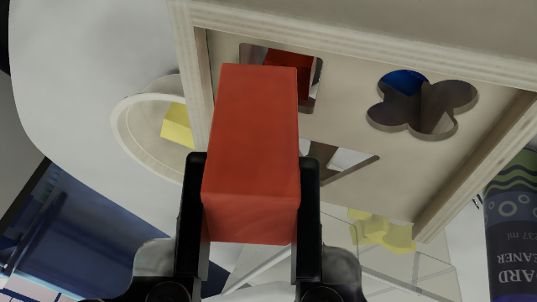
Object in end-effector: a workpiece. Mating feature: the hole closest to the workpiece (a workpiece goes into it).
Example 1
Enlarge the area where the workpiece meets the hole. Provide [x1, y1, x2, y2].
[110, 0, 410, 300]
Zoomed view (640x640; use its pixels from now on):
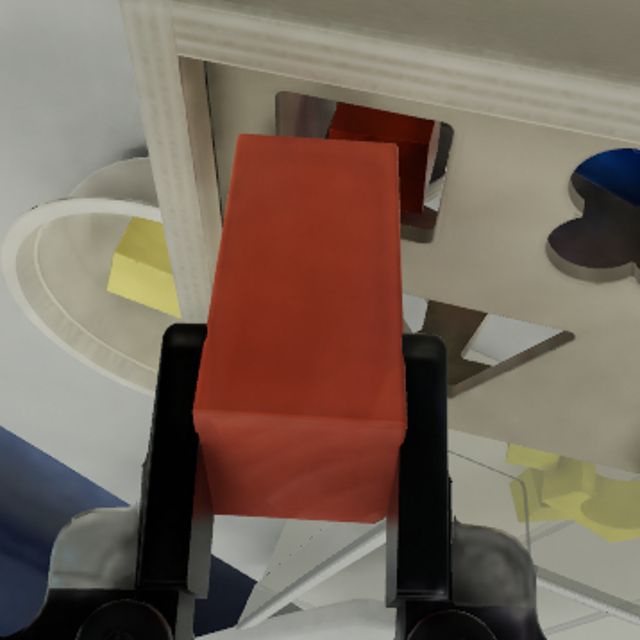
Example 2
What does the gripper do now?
Swing the workpiece's back end 11° left and 8° away from the camera, pivoting on its leading end. Move the workpiece 6.5 mm right and 4.1 mm away from the camera. Then push it straight in.
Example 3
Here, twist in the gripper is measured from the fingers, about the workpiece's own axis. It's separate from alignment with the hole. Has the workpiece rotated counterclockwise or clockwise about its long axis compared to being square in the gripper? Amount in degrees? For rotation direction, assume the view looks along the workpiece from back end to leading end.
clockwise, 1°
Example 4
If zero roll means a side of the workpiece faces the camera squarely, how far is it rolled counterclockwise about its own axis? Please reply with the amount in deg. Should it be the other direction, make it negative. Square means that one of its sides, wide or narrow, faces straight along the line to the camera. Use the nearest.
1
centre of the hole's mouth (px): (359,172)
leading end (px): (315,197)
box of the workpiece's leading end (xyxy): [237, 130, 398, 254]
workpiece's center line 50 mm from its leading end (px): (300,416)
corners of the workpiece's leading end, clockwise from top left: (237,130), (398,140), (383,254), (243,246)
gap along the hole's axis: 13.7 mm
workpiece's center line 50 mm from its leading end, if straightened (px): (235,422)
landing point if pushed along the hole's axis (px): (333,148)
